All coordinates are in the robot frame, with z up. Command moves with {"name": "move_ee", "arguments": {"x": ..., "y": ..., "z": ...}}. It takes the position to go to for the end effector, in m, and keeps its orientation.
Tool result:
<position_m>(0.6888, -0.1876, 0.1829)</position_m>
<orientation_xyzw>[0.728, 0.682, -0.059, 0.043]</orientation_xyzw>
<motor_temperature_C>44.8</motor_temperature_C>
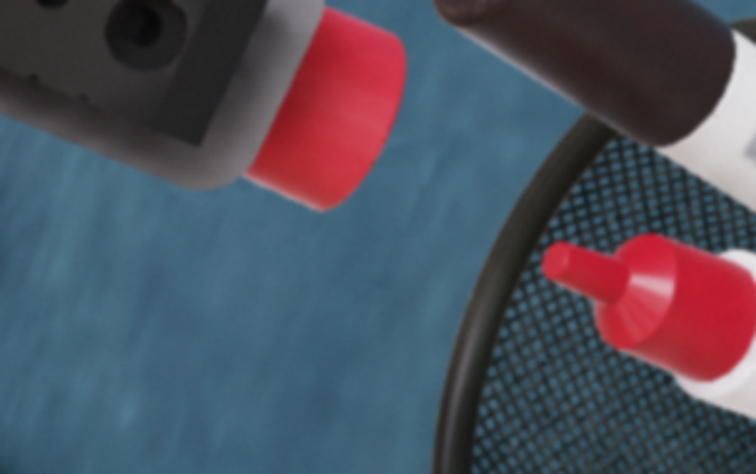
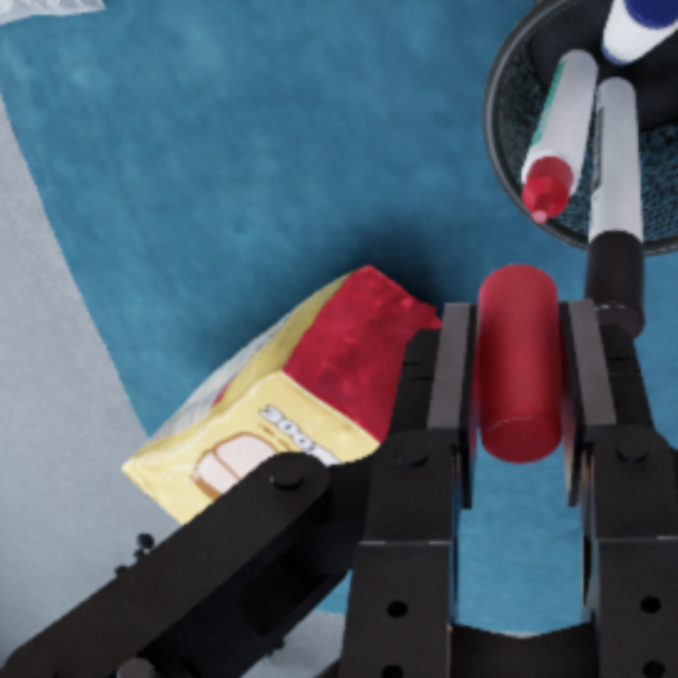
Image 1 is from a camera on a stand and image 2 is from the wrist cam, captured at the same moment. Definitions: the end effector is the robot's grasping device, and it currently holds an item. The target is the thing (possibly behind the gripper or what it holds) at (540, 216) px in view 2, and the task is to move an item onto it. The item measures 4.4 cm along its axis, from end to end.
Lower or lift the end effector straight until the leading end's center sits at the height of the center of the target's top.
{"name": "move_ee", "arguments": {"x": 0.6888, "y": -0.1876, "z": 0.1552}}
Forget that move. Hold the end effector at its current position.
{"name": "move_ee", "arguments": {"x": 0.6888, "y": -0.1876, "z": 0.1829}}
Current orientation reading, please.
[0.728, 0.682, -0.059, 0.043]
